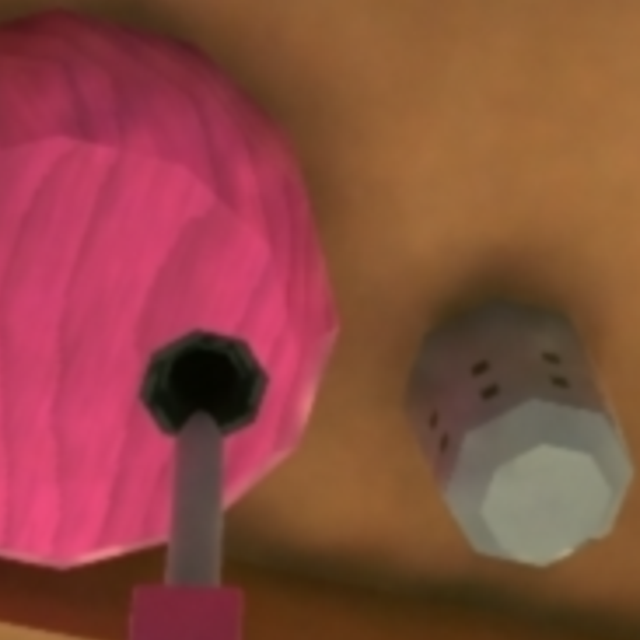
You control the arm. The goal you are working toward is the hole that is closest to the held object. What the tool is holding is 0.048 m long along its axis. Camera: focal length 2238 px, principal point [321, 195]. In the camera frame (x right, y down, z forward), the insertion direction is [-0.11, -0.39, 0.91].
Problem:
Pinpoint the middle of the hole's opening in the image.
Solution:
[204, 387]
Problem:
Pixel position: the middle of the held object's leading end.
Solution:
[201, 418]
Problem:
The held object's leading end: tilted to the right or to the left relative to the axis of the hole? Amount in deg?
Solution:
6° right
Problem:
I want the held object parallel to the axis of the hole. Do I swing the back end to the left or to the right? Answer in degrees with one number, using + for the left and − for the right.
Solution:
-6
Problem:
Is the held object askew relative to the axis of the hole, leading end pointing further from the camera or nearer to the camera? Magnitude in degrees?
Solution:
2° nearer
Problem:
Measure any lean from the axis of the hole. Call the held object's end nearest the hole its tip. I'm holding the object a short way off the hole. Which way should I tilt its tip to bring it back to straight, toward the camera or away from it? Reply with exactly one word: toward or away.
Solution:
away
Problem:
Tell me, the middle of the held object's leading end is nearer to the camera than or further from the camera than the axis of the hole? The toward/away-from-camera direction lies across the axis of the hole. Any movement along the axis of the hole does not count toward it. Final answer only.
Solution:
Further
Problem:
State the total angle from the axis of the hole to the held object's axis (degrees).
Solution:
6
